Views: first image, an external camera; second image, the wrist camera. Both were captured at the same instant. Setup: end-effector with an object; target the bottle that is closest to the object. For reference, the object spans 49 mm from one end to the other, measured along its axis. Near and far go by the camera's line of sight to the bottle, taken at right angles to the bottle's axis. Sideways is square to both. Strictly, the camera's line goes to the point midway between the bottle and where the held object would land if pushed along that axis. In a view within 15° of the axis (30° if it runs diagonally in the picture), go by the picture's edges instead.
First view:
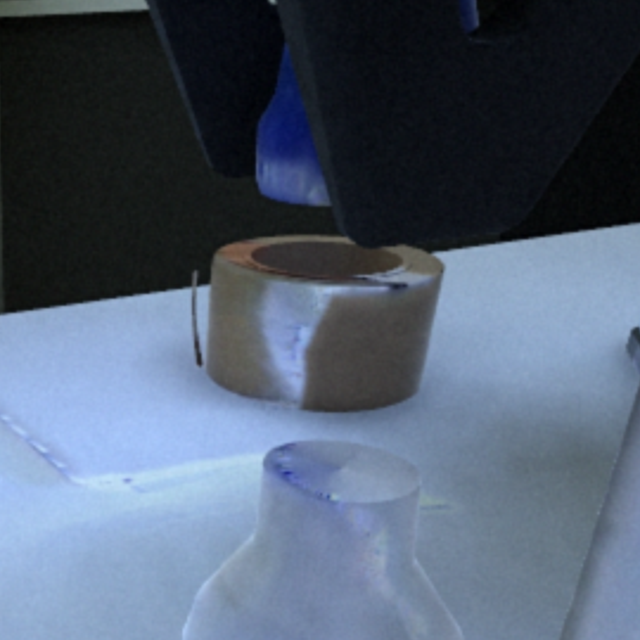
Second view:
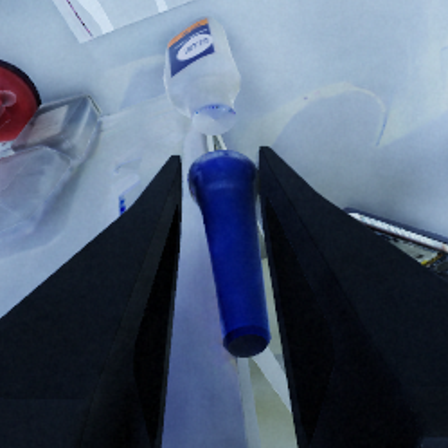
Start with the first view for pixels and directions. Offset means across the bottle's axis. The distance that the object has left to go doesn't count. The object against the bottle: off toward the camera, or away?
toward the camera
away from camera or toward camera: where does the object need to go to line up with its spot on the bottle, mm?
away from camera, 1.5 mm
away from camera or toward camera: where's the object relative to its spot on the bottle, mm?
toward camera, 1.5 mm
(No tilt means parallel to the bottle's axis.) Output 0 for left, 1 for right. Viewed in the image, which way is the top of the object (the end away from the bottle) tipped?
0
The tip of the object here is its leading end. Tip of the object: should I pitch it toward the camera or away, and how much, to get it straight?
Toward, 4°
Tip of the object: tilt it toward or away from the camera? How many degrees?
Toward, 4°
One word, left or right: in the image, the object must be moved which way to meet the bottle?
right
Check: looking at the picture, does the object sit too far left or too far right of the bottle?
Too far left
